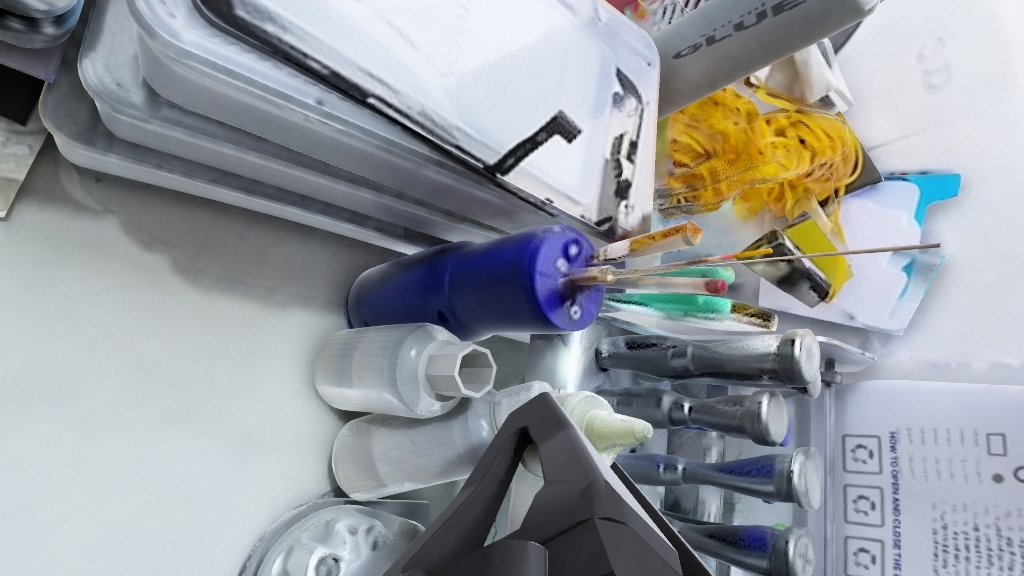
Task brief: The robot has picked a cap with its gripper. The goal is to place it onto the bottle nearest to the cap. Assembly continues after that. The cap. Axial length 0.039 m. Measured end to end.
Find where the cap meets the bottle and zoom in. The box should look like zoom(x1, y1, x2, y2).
zoom(410, 300, 680, 570)
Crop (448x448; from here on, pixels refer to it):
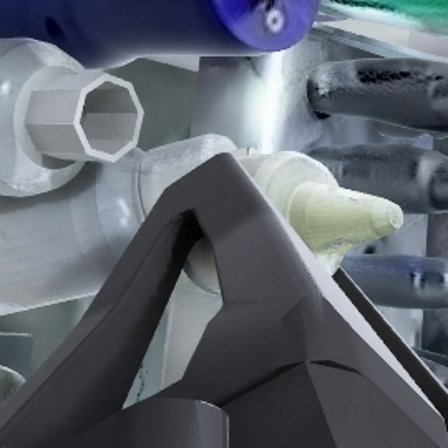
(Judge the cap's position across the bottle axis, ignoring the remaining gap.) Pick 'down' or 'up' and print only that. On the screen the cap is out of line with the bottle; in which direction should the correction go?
up
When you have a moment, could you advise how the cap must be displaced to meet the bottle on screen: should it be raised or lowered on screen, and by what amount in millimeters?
Raised, 19.3 mm
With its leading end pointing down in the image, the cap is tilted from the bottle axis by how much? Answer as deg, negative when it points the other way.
9
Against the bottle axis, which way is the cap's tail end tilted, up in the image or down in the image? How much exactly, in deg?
9 degrees up
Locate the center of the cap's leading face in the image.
x=217, y=227
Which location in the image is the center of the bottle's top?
x=109, y=117
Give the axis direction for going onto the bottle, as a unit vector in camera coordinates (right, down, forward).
[-0.66, 0.10, 0.75]
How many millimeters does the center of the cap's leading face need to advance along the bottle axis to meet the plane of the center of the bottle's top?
31.0 mm
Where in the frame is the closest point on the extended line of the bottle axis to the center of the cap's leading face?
x=213, y=118
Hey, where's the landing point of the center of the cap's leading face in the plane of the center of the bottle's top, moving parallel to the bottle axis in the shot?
x=111, y=214
